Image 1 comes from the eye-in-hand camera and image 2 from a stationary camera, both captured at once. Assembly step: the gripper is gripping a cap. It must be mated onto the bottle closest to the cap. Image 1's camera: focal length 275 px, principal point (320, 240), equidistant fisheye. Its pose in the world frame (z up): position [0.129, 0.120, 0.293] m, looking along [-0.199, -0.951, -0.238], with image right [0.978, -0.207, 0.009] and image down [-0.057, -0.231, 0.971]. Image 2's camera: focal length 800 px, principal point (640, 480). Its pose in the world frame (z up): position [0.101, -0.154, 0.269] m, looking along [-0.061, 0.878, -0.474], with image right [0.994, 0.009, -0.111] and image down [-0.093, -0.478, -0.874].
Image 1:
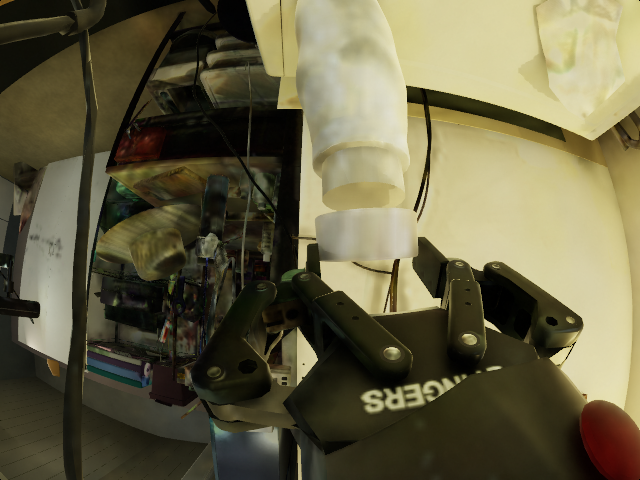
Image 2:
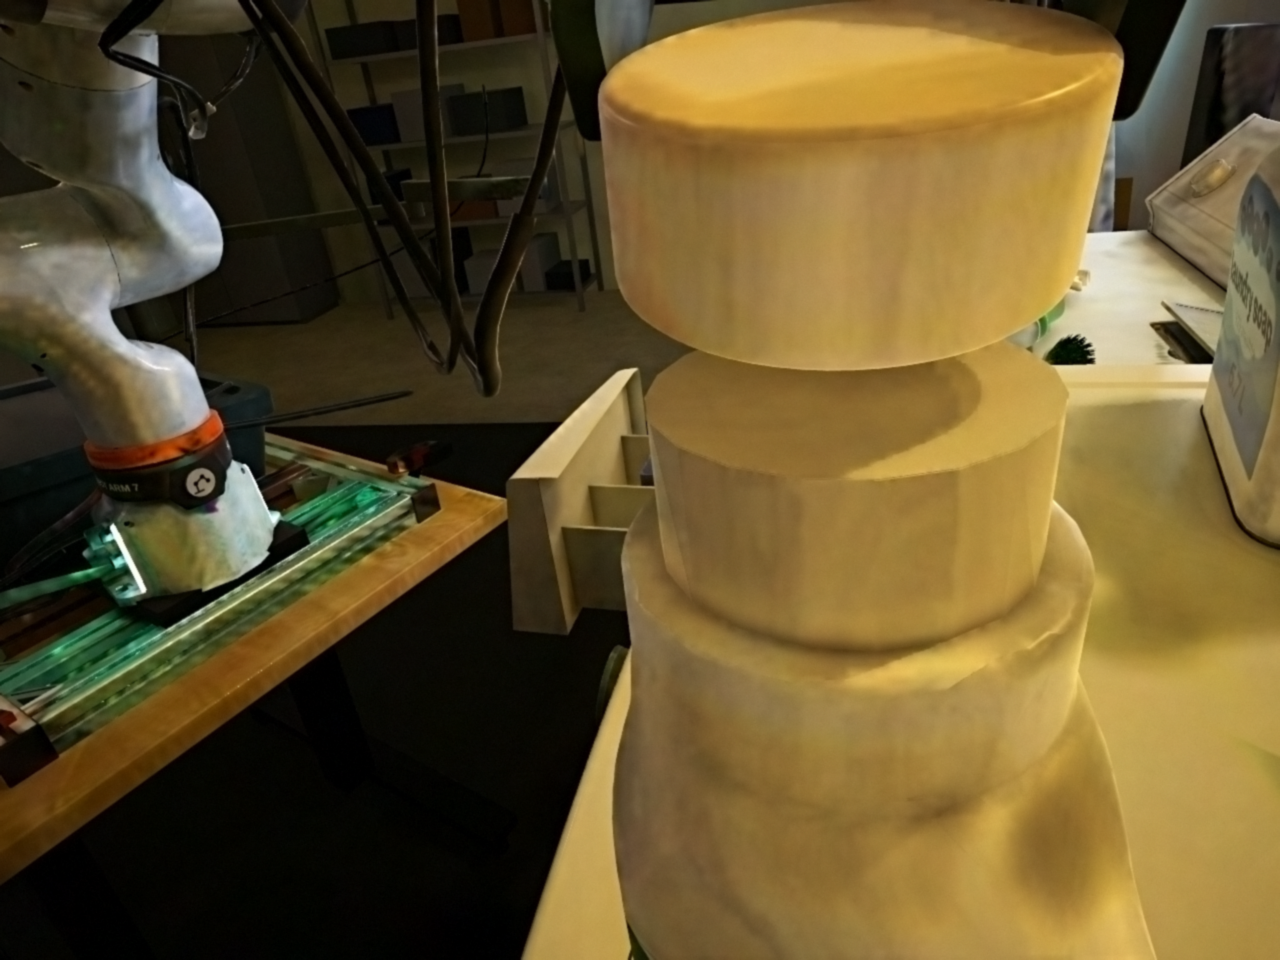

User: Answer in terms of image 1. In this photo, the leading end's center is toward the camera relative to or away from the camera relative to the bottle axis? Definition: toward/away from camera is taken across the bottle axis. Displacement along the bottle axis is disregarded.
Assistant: Toward
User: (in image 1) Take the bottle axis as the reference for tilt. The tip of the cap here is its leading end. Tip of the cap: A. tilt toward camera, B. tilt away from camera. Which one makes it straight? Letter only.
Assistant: B
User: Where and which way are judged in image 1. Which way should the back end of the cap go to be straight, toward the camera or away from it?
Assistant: Toward the camera, by 12°.
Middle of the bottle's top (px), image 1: (364, 199)
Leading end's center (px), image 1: (365, 215)
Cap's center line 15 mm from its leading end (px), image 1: (367, 239)
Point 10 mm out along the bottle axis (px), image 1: (365, 214)
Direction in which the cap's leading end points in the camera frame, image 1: [-0.05, -1.00, 0.04]
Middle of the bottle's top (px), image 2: (844, 382)
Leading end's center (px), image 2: (832, 257)
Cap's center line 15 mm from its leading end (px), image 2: (838, 149)
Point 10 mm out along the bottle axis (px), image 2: (845, 312)
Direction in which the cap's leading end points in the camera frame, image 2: [0.11, 0.76, 0.64]
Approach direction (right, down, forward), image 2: [0.11, 0.87, 0.47]
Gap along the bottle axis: 14 mm
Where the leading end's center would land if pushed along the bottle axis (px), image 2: (832, 354)
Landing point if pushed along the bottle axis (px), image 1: (364, 193)
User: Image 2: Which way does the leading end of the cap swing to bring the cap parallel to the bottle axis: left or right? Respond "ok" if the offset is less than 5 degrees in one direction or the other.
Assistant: ok
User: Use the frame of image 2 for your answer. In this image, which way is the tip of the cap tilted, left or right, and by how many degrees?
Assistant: Left, 2 degrees
